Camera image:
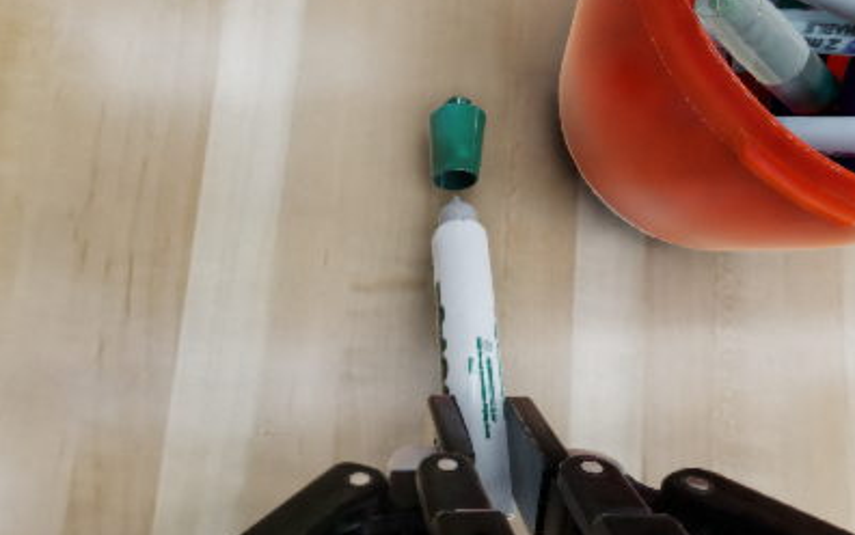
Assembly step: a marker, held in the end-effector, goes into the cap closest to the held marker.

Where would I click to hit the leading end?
(455, 196)
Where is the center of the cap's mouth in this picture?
(455, 180)
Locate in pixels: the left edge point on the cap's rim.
(434, 180)
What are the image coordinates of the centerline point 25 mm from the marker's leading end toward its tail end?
(461, 259)
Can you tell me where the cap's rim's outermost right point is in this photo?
(476, 179)
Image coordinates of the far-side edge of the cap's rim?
(454, 189)
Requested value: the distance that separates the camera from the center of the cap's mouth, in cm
20.8 cm
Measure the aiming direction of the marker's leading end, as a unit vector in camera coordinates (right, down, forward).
[0.01, -0.92, 0.39]
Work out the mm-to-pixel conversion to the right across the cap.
3.1
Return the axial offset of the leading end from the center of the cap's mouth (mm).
4.5
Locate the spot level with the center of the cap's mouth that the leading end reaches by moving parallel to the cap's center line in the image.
(456, 183)
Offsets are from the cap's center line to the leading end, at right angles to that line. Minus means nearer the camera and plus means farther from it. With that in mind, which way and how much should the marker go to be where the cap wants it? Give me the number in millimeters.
-2.4 mm
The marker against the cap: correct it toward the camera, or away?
toward the camera
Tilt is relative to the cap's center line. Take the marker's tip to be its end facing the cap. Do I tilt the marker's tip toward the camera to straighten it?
Yes.
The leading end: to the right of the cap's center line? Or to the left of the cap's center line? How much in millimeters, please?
0.3 mm right
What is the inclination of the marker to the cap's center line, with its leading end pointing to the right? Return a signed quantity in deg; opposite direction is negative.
-5
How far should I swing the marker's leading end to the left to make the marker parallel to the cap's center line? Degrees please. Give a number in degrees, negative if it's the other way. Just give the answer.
-5
